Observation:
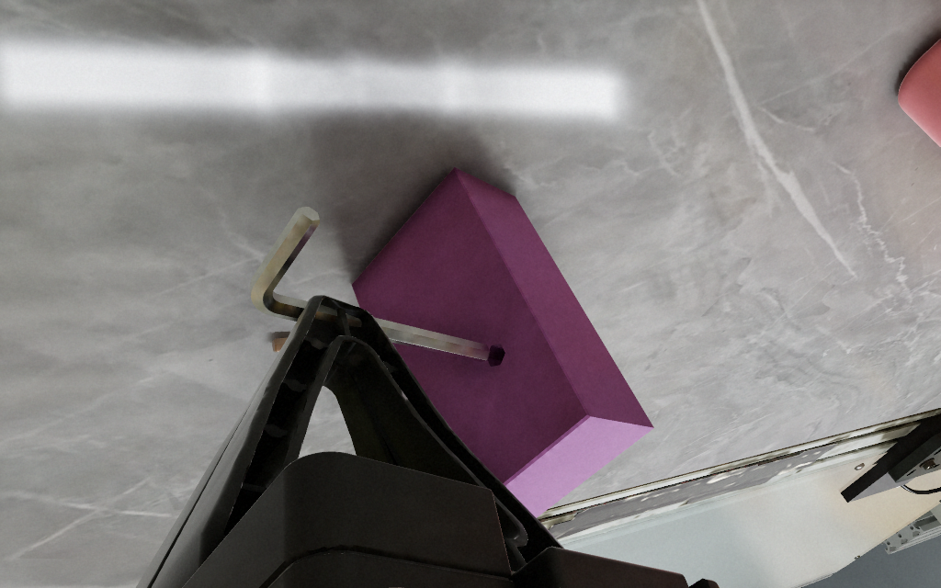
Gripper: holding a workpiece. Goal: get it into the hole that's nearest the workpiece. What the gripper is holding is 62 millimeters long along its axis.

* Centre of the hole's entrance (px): (495, 355)
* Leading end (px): (485, 353)
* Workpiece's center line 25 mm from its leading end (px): (401, 333)
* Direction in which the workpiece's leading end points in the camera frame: [0.74, 0.23, 0.63]
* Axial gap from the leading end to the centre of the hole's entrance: 3.5 mm
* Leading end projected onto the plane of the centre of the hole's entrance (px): (494, 355)
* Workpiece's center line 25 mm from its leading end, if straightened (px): (408, 335)
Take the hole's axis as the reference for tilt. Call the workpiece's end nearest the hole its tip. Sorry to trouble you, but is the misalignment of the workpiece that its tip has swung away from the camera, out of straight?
No
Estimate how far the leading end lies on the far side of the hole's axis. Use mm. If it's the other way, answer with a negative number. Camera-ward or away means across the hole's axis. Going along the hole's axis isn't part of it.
+0.2
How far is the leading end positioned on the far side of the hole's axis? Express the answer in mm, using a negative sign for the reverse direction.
+0.2
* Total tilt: 5.2°
